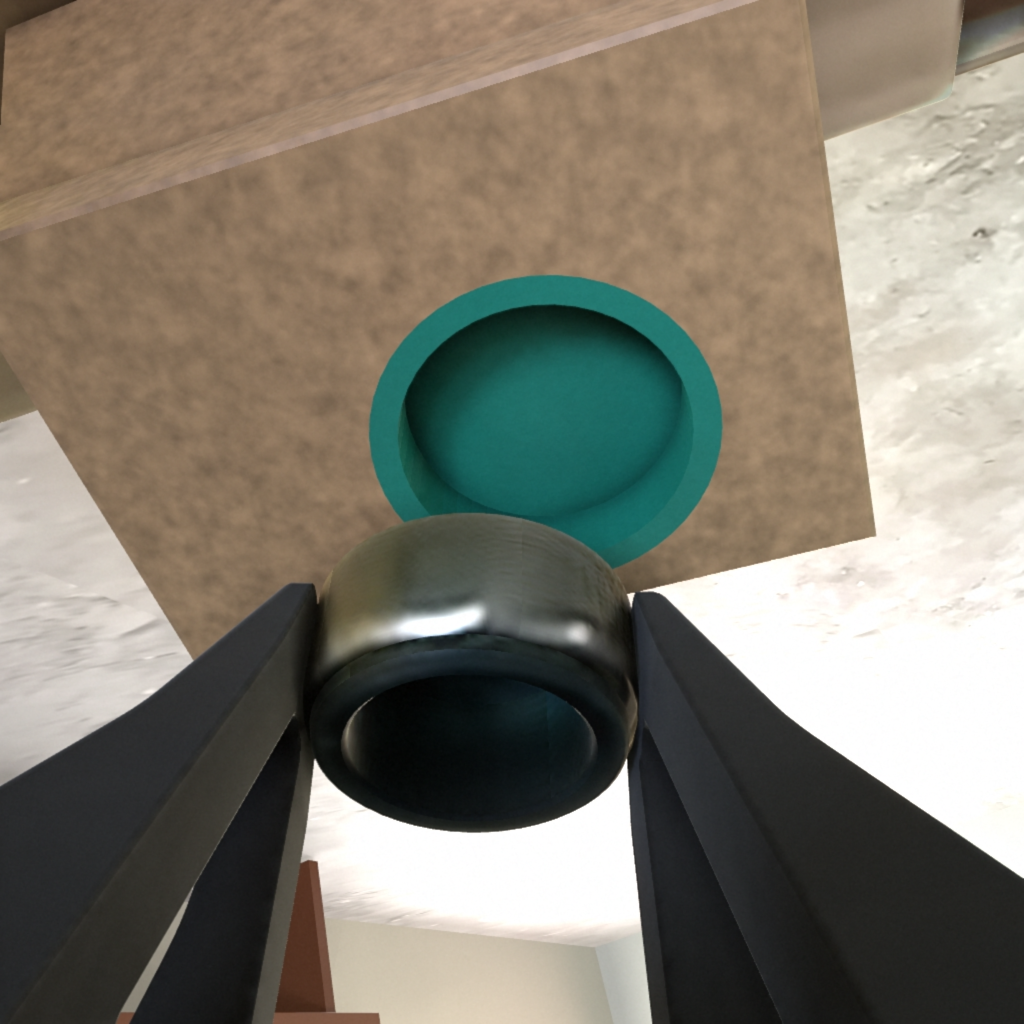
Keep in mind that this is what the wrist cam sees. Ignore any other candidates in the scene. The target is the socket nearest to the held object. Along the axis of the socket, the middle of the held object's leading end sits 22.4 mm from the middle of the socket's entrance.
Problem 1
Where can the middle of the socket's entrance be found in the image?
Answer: [545, 442]
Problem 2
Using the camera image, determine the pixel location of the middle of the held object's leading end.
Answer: [475, 619]
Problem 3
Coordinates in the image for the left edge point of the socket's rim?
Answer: [397, 443]
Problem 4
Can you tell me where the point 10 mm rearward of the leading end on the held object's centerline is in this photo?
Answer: [472, 690]
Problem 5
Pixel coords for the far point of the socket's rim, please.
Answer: [544, 560]
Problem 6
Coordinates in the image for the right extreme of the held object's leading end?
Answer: [631, 619]
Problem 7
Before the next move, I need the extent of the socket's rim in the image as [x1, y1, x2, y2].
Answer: [398, 304, 693, 560]
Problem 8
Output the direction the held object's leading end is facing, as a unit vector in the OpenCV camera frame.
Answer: [0.01, -0.69, 0.73]
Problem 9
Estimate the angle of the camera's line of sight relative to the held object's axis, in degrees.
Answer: 49.2
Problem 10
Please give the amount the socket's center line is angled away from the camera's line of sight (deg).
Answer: 30.4
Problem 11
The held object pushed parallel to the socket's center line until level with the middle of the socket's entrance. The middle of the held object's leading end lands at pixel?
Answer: [479, 509]
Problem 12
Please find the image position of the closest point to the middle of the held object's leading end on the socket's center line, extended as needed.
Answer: [552, 547]
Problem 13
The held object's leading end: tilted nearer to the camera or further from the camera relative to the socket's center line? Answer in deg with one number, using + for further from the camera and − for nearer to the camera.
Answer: -9.4
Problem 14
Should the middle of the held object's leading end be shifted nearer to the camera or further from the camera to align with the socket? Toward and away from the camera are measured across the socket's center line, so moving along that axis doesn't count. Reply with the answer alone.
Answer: Nearer
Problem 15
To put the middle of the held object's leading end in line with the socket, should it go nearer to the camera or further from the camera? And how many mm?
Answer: 10.0 mm nearer
